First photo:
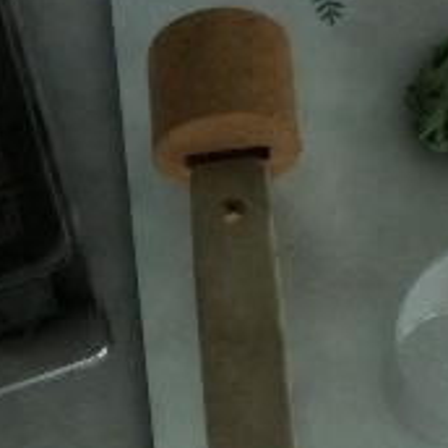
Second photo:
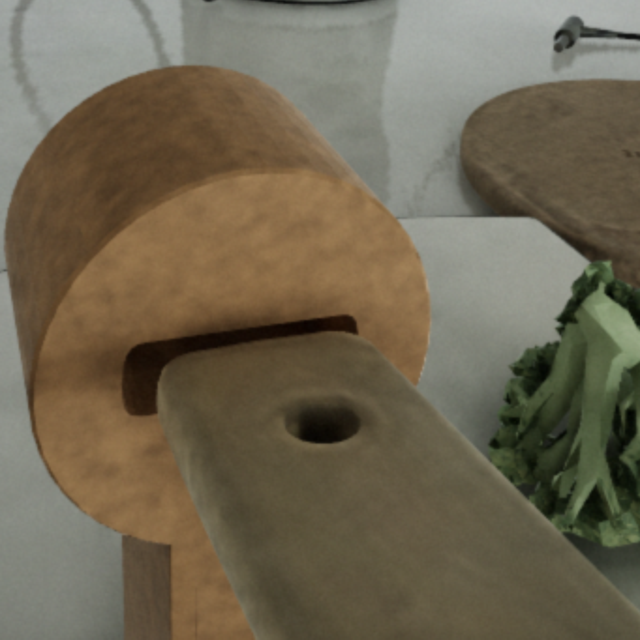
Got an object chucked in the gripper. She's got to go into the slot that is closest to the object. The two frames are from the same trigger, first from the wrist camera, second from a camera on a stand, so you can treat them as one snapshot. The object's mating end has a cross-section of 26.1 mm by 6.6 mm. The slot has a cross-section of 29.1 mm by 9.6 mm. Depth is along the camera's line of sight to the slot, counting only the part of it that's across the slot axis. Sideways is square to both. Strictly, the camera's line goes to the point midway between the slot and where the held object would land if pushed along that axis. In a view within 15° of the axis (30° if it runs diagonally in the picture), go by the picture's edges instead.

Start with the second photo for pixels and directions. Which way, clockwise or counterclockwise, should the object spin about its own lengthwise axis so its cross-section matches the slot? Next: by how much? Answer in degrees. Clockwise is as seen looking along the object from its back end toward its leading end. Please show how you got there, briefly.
Across its leading end, its midline runs from (163, 377) to (343, 348)
Matched to the slot, that would run from (163, 377) to (343, 347)
So it's rolled about 0°
Final answer: 0°

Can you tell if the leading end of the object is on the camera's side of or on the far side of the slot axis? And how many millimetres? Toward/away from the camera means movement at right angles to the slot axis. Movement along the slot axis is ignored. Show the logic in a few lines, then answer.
The second photo: leading end at (256, 362), slot at (244, 364)
The first photo: leading end at (227, 163), slot at (227, 157)
Let g be the gap along the axis, d the offset away from the second photo's camera, and s the offset to the right in the second photo
s ≈ 1.3 mm
In the second photo it looks 0.4 mm out along the axis: 0.62 g + 0.78 d - 0.01 s = 0.4
In the first photo it looks 1.9 mm out along the axis: 0.88 g + 0.42 d - 0.24 s = 1.9
Solving: g = 3.6 mm, d = -2.4 mm
Final answer: Camera's side, 2.4 mm

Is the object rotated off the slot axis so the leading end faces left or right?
Left

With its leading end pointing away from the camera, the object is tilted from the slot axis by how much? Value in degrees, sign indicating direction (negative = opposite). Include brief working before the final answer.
If it were straight, the object would be seen about 39° from end-on
It's seen about 32° from end-on
Its back end leans 39 - 32 = 7° towards the camera, so its leading end points away from the camera
Final answer: 7

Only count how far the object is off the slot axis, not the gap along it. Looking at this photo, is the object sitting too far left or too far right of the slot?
It's sitting too far right.

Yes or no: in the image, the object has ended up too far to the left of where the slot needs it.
No
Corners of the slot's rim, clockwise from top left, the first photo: (181, 155), (269, 145), (271, 159), (186, 169)
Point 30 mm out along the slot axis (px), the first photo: (233, 243)
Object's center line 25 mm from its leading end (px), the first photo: (232, 230)
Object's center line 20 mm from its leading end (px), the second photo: (321, 453)
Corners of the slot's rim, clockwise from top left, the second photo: (123, 345), (360, 312), (354, 381), (120, 420)
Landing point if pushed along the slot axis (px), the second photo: (247, 343)
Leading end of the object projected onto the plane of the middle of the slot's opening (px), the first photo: (226, 153)
